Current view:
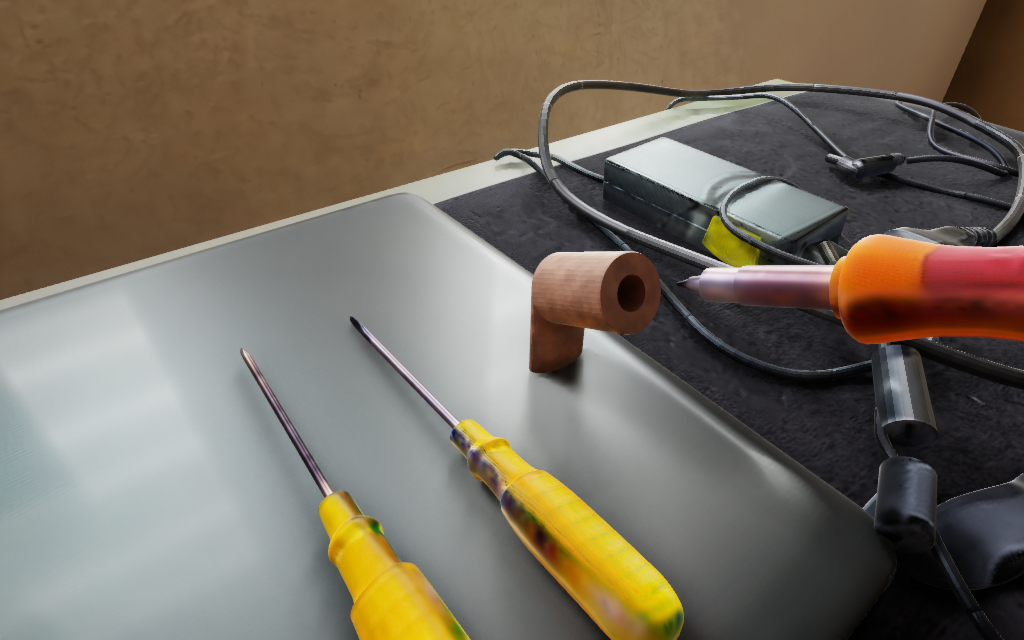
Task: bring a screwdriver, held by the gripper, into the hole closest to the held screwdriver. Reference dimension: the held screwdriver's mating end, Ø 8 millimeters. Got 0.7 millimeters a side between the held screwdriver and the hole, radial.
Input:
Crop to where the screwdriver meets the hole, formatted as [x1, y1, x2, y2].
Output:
[580, 140, 820, 380]
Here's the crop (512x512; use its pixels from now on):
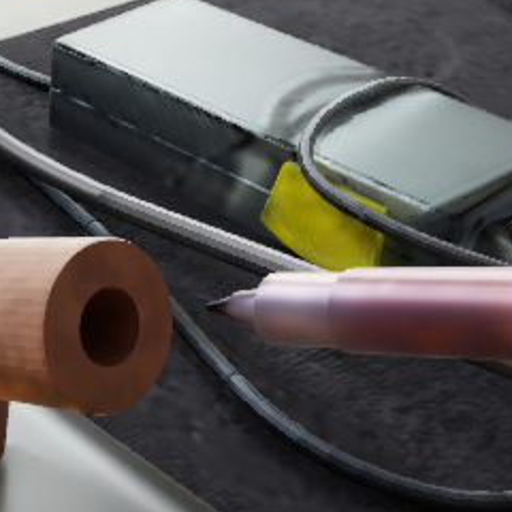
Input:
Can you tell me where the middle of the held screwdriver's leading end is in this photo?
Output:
(208, 307)
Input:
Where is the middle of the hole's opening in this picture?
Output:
(110, 327)
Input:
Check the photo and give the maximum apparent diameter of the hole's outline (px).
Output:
81 px
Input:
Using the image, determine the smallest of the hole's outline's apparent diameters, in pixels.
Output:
60 px
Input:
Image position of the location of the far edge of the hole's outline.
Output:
(139, 328)
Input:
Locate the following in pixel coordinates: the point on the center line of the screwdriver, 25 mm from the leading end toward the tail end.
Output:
(443, 313)
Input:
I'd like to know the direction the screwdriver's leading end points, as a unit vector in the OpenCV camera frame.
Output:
[-0.60, -0.07, 0.79]
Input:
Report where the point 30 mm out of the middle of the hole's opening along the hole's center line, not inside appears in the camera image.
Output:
(328, 343)
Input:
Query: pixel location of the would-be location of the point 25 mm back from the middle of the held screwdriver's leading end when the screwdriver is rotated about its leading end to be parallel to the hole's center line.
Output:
(428, 318)
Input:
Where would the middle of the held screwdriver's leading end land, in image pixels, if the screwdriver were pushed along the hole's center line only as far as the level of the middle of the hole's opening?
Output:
(99, 301)
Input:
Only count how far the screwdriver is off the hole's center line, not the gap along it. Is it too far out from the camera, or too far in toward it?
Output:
Too far in toward the camera, 2 mm.
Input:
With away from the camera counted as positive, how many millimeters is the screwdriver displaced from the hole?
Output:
-2 mm
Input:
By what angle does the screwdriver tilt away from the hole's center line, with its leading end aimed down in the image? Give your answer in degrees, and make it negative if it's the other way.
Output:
1
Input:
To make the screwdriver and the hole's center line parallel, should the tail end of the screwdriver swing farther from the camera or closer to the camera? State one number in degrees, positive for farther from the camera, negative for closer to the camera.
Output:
-5
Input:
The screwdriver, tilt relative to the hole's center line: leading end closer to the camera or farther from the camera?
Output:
Closer
